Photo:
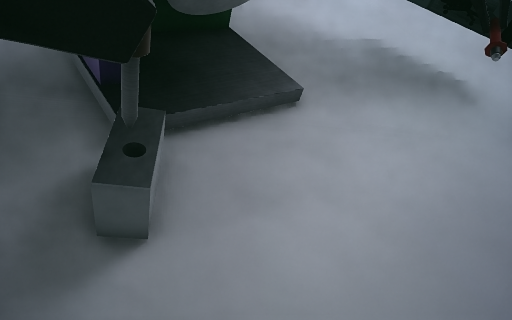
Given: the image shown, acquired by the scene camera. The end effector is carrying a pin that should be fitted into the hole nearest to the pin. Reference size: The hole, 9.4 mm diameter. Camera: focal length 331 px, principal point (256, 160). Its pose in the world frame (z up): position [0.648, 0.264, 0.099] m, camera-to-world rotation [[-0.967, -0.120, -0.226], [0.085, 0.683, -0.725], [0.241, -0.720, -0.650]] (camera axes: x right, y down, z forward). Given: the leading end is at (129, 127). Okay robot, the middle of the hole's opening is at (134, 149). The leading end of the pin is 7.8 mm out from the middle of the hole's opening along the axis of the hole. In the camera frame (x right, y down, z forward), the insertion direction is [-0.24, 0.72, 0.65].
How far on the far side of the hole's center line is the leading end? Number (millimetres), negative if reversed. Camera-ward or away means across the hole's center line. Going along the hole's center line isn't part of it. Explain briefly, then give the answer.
Leading end at (129, 127), hole at (134, 149)
Gap along the axis ≈ 7.8 mm
Pushed straight in, it lands at (129, 142)
Its miss has a component of 7.6 px away from the camera
Scale that way ≈ 1.58 px/mm
Offset = 7.6 / 1.58 = 4.8 mm
Final answer: +4.8

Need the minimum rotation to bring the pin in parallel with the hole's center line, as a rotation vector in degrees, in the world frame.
[0, 1, 0]

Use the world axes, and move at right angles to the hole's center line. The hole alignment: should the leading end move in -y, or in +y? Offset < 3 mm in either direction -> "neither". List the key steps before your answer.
Move right ≈ 1.9 mm, along [-0.98, -0.18, 0.00]
Move away from the camera ≈ -4.8 mm, along [0.18, -0.98, 0.00]
y: 1.9 × -0.18 + -4.8 × -0.98 = 4.4 mm
Final answer: +y

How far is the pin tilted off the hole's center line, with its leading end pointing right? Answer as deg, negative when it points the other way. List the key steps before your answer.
Leading end at (129, 127)
30 mm back along its center line: (130, 61)
If it were straight, that would be at (128, 60)
The difference has a component of 1.4 px right
At about 3.07 px/mm, that's 1.4 / 3.07 = 0.5 mm
Its back end leans asin(0.5 / 30) = 1° that way, so its leading end points left
Final answer: -1

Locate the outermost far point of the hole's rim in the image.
(134, 142)

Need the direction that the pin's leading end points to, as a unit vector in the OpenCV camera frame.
[-0.26, 0.71, 0.65]
